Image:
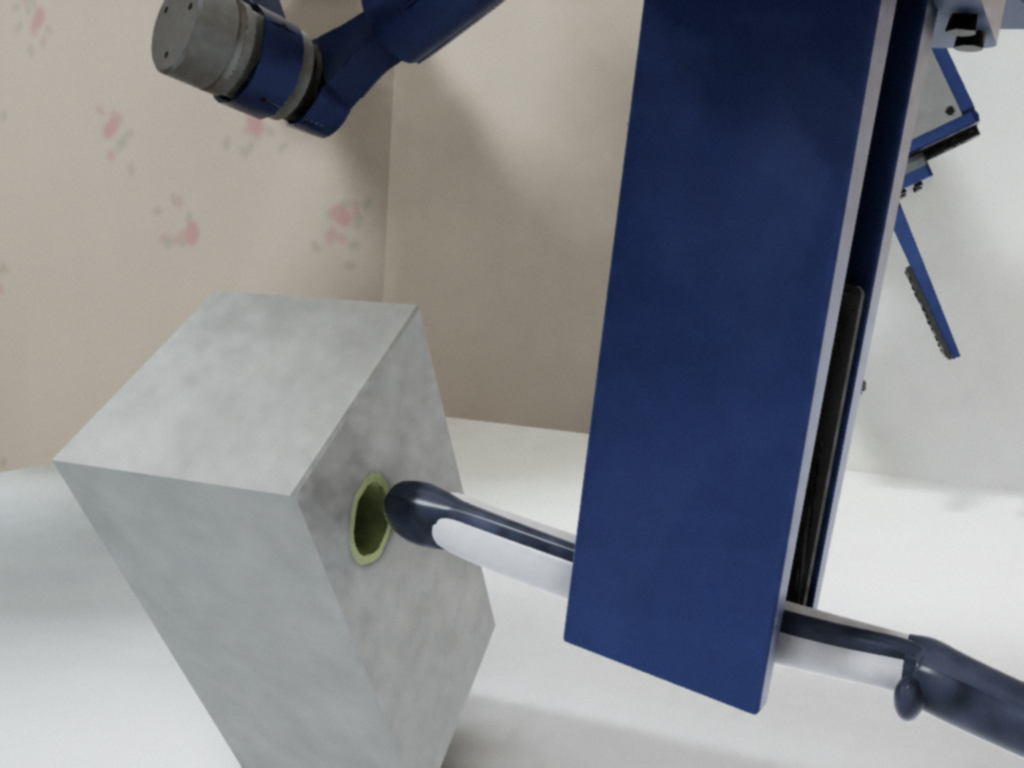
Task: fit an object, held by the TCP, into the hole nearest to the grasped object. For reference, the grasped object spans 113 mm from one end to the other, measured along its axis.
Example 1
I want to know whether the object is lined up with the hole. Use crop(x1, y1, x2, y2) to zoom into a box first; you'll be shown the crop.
crop(300, 360, 650, 710)
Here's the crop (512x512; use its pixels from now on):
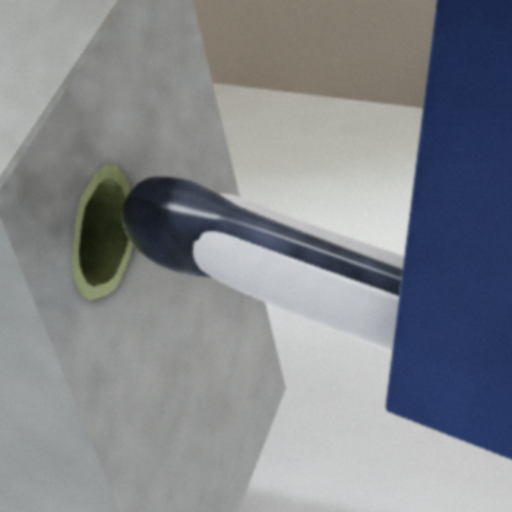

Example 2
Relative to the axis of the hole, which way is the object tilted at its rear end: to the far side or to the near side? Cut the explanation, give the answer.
Near side

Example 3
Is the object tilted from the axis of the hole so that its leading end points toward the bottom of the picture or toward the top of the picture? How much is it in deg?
7° up

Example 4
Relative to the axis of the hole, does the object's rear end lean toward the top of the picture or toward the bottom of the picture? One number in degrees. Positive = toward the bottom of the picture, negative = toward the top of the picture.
7

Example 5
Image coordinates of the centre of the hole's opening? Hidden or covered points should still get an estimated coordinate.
[105, 232]

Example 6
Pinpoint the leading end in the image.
[142, 212]

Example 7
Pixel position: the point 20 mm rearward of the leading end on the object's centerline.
[284, 258]

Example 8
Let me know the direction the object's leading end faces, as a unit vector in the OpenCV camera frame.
[-0.82, -0.17, 0.54]

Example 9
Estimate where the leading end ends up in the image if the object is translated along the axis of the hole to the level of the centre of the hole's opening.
[113, 208]
